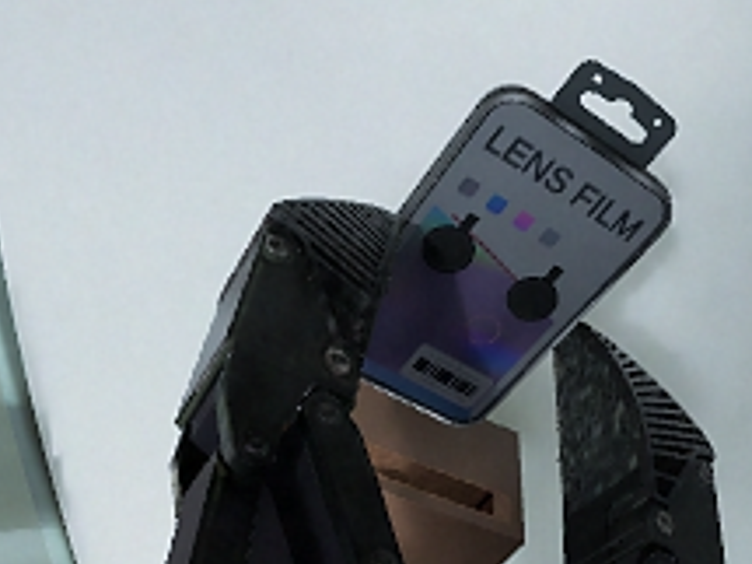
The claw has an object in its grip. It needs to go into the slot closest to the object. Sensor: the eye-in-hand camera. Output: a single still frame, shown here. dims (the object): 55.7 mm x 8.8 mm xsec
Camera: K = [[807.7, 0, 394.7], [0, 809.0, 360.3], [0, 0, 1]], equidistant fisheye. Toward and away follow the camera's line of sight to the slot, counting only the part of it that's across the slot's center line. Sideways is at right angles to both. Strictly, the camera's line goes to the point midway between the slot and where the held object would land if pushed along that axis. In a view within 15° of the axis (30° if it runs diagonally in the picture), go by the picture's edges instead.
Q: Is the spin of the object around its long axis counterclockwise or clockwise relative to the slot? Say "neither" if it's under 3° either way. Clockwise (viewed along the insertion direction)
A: neither

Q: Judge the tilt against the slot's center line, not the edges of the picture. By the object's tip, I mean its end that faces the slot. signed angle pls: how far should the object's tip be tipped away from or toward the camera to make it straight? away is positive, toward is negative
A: +3°

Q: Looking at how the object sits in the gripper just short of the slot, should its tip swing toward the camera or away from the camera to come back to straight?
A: Its tip should swing 3° away from the camera.

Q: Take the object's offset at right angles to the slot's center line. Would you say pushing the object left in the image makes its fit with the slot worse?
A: Yes

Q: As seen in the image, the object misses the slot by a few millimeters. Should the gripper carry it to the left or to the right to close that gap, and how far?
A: To the right, 20 mm

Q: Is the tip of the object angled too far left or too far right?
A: Too far left

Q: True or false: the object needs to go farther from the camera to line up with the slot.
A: False

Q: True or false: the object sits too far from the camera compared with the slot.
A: True
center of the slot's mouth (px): (411, 473)
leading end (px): (389, 386)
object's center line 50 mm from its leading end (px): (493, 264)
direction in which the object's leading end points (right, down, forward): [-0.53, 0.63, 0.57]
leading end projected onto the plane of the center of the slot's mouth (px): (365, 422)
